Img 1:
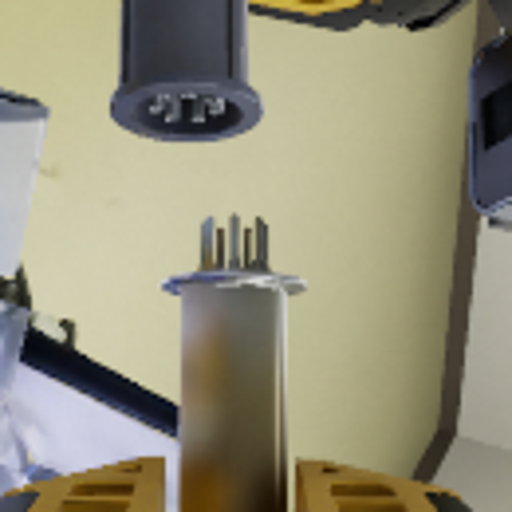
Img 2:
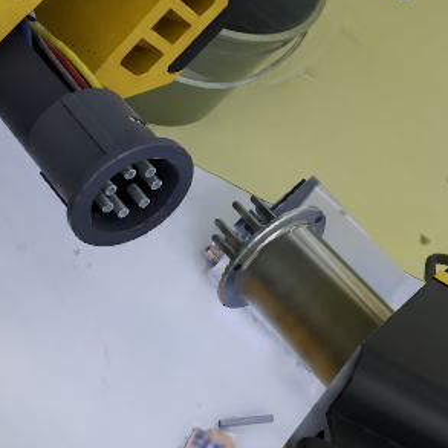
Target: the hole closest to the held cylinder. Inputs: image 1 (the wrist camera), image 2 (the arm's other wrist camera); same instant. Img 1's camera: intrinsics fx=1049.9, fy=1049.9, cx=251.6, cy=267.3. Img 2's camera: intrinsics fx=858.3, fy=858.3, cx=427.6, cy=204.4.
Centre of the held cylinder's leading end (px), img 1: (234, 220)
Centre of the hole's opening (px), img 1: (186, 115)
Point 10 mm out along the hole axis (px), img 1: (186, 164)
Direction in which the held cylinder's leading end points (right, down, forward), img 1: [0.00, -0.98, 0.18]
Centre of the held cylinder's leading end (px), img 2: (235, 217)
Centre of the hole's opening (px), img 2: (136, 196)
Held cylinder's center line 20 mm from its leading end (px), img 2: (293, 278)
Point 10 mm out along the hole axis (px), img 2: (160, 226)
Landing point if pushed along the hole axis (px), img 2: (187, 164)
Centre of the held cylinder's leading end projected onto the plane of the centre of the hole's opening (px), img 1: (234, 134)

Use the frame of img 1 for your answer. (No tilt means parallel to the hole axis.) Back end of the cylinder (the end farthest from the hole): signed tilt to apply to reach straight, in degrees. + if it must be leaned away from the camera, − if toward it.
-4°

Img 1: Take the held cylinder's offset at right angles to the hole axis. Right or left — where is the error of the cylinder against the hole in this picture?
Right

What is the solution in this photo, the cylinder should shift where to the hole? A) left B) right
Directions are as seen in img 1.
A

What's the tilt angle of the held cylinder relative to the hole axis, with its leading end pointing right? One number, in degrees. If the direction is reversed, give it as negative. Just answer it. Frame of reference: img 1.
0

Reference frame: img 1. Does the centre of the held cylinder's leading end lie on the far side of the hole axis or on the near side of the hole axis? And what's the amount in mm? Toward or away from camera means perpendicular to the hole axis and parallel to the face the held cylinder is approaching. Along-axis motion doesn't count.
10 mm to the far side

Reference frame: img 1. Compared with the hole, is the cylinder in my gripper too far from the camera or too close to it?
It's too far from the camera.

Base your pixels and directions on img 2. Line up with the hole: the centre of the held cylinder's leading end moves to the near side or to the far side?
Near side

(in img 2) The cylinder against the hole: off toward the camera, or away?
away
